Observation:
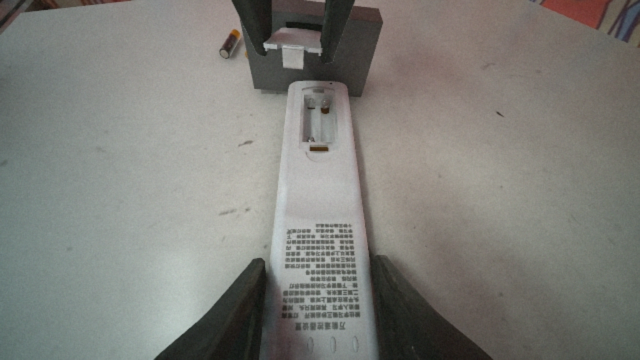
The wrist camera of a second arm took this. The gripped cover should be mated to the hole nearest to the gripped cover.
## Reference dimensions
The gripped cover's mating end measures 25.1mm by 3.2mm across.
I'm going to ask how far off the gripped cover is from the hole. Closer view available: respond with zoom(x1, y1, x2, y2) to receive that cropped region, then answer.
zoom(240, 0, 400, 160)
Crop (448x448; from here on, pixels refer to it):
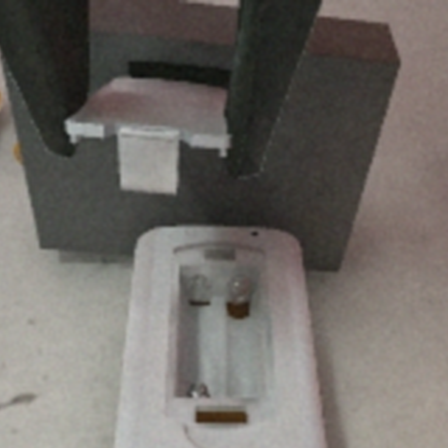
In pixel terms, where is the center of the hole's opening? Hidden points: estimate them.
(185, 78)
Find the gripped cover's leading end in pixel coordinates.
(171, 87)
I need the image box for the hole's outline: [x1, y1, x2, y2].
[127, 60, 242, 97]
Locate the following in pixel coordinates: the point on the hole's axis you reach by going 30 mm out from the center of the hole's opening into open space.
(179, 142)
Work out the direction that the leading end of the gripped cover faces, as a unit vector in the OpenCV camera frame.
[-0.01, -0.67, 0.74]
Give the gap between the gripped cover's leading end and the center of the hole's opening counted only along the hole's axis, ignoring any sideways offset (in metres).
0.009 m
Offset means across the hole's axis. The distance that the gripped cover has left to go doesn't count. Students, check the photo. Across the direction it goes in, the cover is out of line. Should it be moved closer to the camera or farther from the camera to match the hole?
Farther
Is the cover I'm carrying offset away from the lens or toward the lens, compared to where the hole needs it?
It's offset toward the lens.
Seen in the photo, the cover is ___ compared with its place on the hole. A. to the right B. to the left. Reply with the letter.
B
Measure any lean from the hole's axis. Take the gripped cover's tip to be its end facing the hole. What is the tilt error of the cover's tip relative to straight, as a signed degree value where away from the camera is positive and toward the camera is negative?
+16°
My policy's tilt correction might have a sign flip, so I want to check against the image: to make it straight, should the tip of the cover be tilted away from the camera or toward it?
The tip should be tilted toward the camera.
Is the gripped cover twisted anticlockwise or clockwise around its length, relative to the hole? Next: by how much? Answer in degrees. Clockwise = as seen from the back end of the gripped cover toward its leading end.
0°
